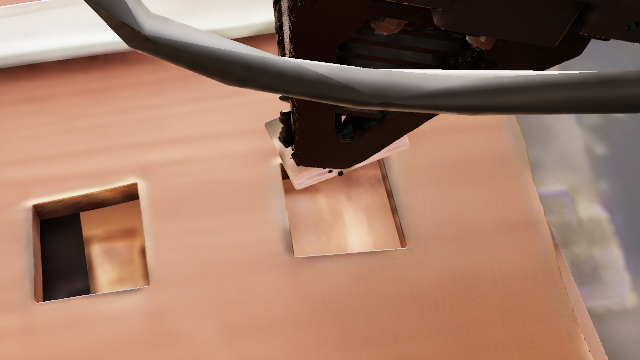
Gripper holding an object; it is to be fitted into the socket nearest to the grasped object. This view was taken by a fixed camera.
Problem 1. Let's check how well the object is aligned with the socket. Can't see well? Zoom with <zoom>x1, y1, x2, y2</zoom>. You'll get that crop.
<zoom>240, 60, 490, 310</zoom>
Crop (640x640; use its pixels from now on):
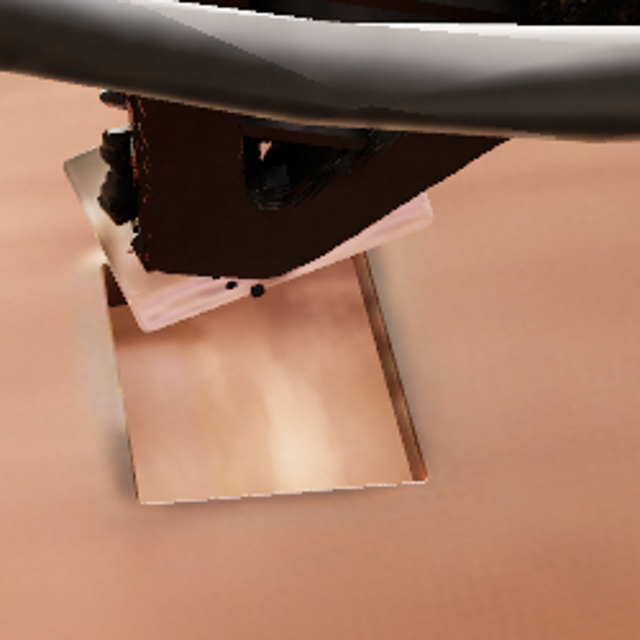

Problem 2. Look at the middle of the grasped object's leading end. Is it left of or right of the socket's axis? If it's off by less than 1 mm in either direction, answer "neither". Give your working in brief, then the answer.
Bottom at [254, 210], socket at [252, 363]
Gap along the axis ≈ 28.5 mm
Pushed straight in, it lands at [259, 364]
Its miss has a component of 6.6 px right
Scale that way ≈ 8.99 px/mm
Offset = 6.6 / 8.99 = 0.7 mm
So: neither

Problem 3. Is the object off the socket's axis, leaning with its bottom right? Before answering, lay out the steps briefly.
Bottom at [254, 210]
10 mm back along its center line: [231, 150]
If it were straight, that would be at [253, 150]
The difference has a component of 21.3 px left
At about 9.98 px/mm, that's 21.3 / 9.98 = 2.1 mm
Its top leans asin(2.1 / 10) = 12° that way, so its bottom points right
So: Yes

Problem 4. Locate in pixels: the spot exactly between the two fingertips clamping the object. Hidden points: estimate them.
[187, 184]

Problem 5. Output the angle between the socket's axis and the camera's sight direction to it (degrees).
34

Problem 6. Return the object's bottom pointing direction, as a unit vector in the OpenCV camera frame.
[0.24, 0.57, 0.78]

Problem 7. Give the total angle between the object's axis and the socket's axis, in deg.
12
